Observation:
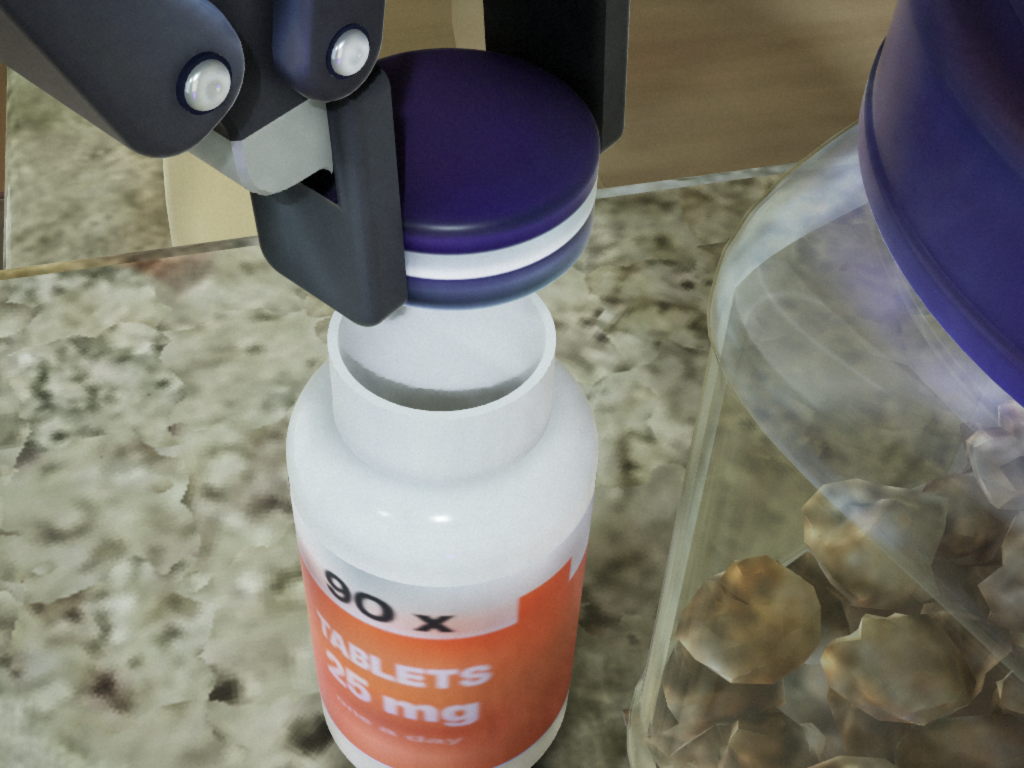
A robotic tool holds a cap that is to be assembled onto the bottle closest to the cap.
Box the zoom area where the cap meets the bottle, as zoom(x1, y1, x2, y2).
zoom(120, 0, 620, 500)
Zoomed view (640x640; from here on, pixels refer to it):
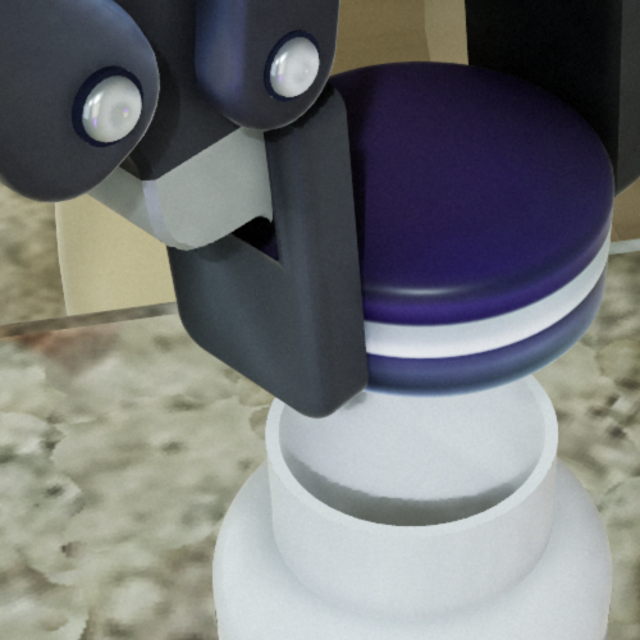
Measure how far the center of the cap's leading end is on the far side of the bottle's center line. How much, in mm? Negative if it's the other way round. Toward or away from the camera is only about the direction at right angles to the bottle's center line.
+4.8
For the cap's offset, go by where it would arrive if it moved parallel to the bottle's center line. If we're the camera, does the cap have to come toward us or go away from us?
toward us
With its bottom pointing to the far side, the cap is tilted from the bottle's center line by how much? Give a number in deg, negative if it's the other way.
+1
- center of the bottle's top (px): [412, 427]
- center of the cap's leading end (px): [424, 273]
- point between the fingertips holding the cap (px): [422, 264]
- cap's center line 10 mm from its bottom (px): [422, 200]
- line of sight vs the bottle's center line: 45°
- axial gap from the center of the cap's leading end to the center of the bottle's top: 19.0 mm
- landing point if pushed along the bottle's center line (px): [424, 398]
